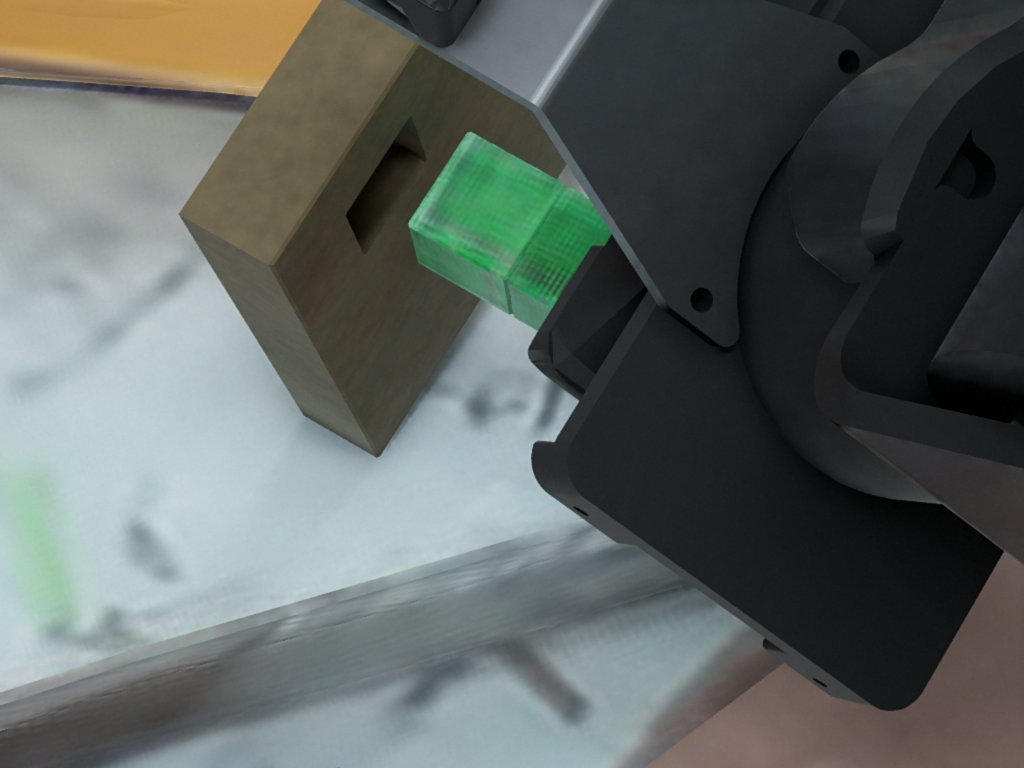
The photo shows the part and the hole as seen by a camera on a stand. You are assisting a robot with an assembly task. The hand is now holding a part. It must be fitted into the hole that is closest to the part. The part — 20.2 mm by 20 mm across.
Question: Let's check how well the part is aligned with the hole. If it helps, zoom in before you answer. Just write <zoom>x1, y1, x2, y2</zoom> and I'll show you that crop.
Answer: <zoom>290, 30, 610, 350</zoom>
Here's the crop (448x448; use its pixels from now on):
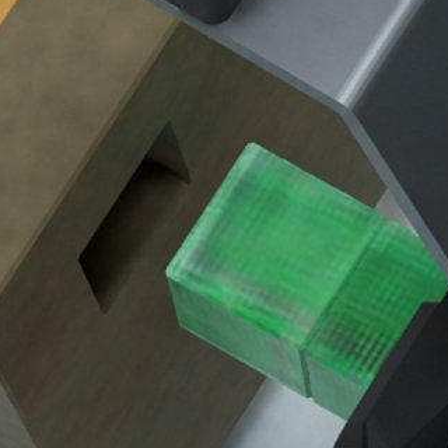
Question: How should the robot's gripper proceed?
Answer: Tilt the part's rear end 3° toward the camera, pivoting on its leading end. Shift the part 0.30 cm down in the image and 0.09 cm toward the camera. Then guide it straight in.
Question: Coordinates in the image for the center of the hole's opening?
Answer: [136, 219]
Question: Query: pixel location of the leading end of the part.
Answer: [212, 233]
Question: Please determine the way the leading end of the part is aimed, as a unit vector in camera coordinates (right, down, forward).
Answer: [-0.85, -0.49, 0.19]
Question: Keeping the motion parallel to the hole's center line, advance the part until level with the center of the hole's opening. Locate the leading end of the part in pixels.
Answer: [149, 199]
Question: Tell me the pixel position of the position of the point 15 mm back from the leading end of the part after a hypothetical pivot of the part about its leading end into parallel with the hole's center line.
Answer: [314, 289]
